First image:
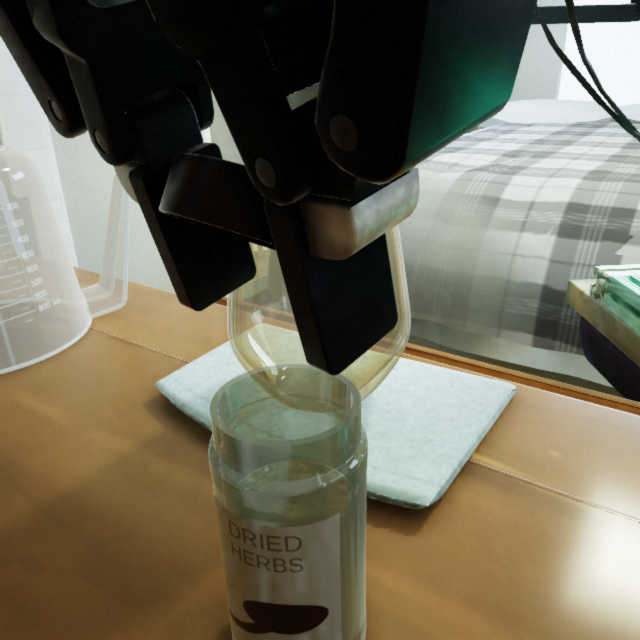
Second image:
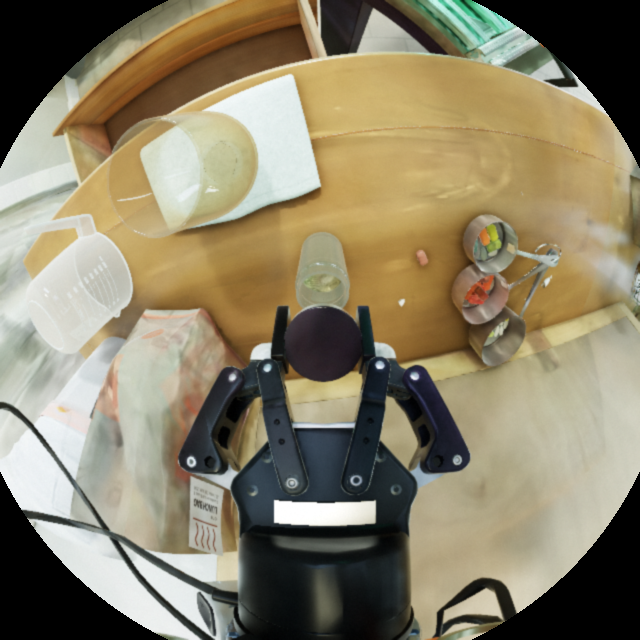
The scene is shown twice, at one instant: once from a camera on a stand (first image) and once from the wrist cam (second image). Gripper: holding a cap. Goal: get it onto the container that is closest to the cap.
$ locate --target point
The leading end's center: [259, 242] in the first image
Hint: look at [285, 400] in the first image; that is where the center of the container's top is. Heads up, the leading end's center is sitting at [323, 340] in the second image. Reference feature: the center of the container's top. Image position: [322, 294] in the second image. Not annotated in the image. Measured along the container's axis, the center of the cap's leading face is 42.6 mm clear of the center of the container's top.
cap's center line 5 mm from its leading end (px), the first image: [265, 220]
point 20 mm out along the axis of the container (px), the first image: [281, 329]
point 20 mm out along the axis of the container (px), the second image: [322, 311]
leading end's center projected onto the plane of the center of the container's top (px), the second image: [322, 300]
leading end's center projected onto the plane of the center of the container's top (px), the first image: [271, 408]
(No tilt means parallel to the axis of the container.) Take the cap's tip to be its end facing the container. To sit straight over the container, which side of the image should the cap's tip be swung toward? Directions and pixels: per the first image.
Right
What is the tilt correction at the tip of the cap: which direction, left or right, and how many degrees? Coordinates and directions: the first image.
Right, 20.8°
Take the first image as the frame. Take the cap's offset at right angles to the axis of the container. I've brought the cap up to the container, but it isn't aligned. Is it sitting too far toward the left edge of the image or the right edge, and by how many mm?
The left edge, 3.8 mm
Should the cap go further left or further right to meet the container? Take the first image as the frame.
right
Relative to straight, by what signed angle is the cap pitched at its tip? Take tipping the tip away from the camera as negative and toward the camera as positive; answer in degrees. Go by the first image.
+17.9°
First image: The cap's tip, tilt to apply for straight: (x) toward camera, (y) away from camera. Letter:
y
